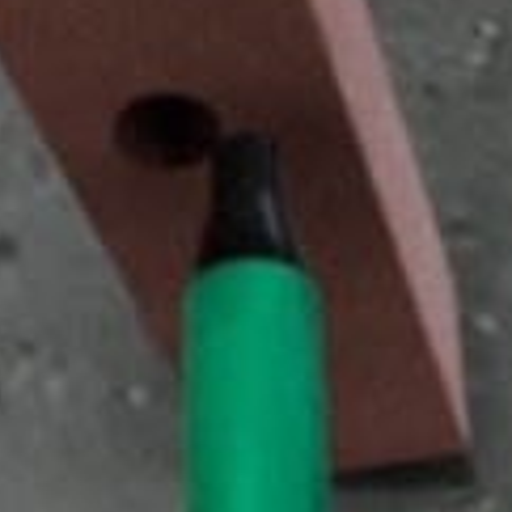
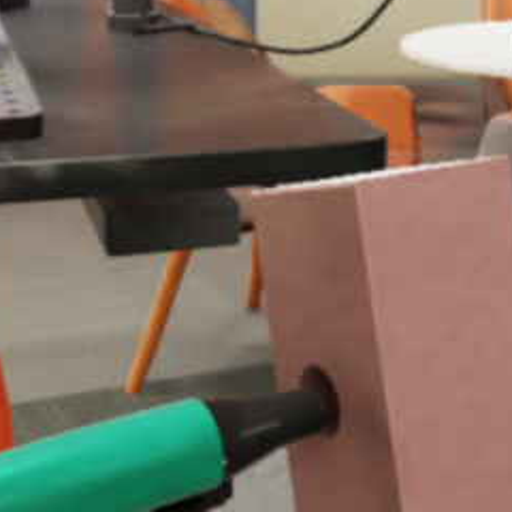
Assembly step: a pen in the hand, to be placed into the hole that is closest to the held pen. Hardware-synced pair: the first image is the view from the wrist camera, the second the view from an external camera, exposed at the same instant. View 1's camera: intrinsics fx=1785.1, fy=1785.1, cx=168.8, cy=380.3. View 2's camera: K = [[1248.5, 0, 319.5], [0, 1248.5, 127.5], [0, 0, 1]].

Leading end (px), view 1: [246, 149]
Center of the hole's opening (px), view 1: [167, 132]
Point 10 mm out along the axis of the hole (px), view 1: [166, 211]
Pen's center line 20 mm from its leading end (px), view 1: [251, 322]
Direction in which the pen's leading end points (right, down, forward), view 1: [0.00, -0.83, 0.56]
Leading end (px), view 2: [316, 408]
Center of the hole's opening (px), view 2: [319, 402]
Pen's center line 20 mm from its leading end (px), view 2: [185, 448]
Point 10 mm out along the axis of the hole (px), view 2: [259, 418]
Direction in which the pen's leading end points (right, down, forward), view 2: [0.83, -0.13, 0.54]
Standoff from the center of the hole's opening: 5.4 mm
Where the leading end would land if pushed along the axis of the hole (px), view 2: [349, 399]
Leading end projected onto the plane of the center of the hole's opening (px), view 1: [245, 107]
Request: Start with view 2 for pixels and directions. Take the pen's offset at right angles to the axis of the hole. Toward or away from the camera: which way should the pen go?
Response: Away from the camera
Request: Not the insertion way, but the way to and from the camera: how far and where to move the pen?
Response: 8.2 mm farther from the camera
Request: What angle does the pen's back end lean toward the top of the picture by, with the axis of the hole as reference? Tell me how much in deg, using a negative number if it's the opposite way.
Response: -1
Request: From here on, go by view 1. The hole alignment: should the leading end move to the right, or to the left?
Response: Left
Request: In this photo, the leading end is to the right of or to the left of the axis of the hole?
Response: Right
